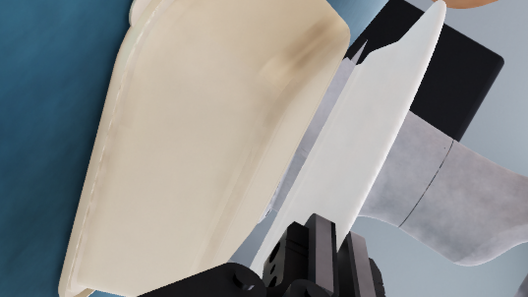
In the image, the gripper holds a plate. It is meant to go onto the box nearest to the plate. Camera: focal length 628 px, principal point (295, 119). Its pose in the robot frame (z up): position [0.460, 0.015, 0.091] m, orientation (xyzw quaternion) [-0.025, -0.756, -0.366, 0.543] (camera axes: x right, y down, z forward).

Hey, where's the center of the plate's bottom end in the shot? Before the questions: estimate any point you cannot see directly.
(290, 189)
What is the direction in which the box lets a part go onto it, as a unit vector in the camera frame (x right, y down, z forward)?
[-0.84, -0.53, 0.14]
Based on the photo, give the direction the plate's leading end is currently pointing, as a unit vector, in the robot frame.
[0.13, 0.00, -0.99]
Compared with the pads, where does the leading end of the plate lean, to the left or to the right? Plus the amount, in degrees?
left, 78 degrees
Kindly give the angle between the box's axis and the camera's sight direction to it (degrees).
83 degrees
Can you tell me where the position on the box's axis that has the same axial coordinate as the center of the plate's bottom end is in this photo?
(290, 190)
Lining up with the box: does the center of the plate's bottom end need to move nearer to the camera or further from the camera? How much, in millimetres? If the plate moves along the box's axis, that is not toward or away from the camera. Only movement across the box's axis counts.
Can't tell exactly from this view: somewhere between 5.0 mm nearer and 10.0 mm further. I'd look again from closer, or from another side.
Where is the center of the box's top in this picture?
(269, 176)
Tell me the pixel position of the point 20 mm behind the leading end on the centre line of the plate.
(329, 210)
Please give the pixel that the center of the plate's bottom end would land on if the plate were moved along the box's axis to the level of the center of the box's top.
(270, 176)
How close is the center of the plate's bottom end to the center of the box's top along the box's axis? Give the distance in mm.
11.2 mm
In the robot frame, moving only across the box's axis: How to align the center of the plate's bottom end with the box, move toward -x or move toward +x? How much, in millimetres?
+x, 0.4 mm
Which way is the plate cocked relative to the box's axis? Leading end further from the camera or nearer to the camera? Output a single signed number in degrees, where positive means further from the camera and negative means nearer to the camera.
-5
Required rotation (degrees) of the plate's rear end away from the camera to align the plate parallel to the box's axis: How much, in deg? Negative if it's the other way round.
-5
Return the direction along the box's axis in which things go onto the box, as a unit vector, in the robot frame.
[0.00, 0.00, -1.00]
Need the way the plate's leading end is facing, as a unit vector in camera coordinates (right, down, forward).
[-0.88, -0.46, 0.04]
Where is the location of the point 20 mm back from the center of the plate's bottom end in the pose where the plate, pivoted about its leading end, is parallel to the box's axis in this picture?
(328, 213)
